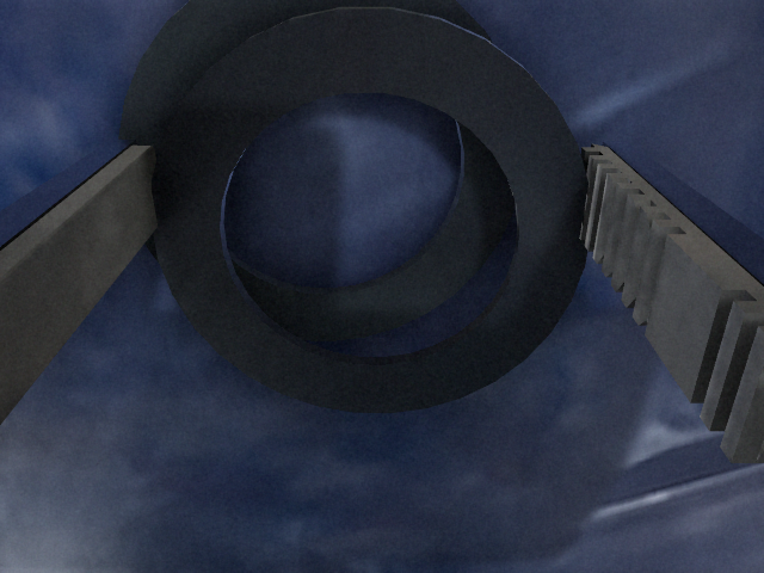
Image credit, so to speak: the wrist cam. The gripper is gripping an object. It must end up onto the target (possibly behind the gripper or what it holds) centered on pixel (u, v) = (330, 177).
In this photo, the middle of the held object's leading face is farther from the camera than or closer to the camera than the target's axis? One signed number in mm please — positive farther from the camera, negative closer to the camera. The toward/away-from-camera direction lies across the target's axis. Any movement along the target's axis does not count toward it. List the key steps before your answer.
Leading end at (369, 237), target at (330, 177)
Gap along the axis ≈ 11.4 mm
Pushed straight on, it lands at (362, 206)
Its miss has a component of 34.5 px farther from the camera
Scale that way ≈ 5.67 px/mm
Offset = 34.5 / 5.67 = 6.1 mm
So: 6.1
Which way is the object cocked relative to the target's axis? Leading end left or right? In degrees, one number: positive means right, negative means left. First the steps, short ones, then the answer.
Leading end at (369, 237)
10 mm back along its center line: (365, 267)
If it were straight, that would be at (377, 269)
The difference has a component of 11.3 px left
At about 7.21 px/mm, that's 11.3 / 7.21 = 1.6 mm
Its tail end leans asin(1.6 / 10) = 9° that way, so its leading end points right
So: 9
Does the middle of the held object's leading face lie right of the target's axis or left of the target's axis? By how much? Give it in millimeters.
right, 4.2 mm
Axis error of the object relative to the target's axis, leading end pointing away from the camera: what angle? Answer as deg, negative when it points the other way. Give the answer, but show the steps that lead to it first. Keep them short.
Leading end at (369, 237)
10 mm back along its center line: (365, 267)
If it were straight, that would be at (377, 269)
The difference has a component of 3.5 px closer to the camera
At about 6.25 px/mm, that's 3.5 / 6.25 = 0.6 mm
Its tail end leans asin(0.6 / 10) = 3° that way, so its leading end points farther from the camera
So: 3
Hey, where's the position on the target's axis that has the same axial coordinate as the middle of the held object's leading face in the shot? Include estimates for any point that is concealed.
(334, 206)
